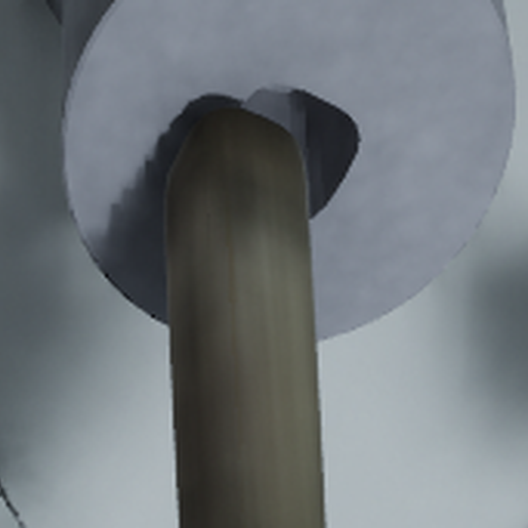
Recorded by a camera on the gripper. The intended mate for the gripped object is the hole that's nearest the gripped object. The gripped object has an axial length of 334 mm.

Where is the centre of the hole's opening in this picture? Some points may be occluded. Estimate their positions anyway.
[285, 156]
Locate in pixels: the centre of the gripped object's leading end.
[233, 159]
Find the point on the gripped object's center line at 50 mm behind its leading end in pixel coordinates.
[244, 414]
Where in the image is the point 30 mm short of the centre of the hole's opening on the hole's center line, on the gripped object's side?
[294, 299]
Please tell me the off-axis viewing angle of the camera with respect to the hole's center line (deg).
35°
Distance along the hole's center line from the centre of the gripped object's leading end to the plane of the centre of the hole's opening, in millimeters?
4 mm
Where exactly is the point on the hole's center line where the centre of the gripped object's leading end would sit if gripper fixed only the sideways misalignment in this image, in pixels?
[286, 174]
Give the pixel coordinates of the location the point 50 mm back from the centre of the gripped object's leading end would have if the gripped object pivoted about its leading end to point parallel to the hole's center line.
[245, 408]
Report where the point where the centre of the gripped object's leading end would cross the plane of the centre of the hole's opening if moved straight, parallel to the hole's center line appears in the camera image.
[232, 141]
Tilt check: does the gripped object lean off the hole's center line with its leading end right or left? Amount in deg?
0°
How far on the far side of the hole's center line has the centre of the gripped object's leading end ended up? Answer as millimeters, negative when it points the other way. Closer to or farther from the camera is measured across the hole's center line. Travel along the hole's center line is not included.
-4
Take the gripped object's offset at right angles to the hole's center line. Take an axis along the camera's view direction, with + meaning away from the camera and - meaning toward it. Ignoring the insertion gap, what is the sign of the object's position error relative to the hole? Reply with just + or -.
-
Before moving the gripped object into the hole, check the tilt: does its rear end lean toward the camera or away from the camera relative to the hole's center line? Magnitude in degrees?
away, 1°
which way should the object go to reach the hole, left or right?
right
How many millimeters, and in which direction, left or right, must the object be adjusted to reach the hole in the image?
8 mm, right
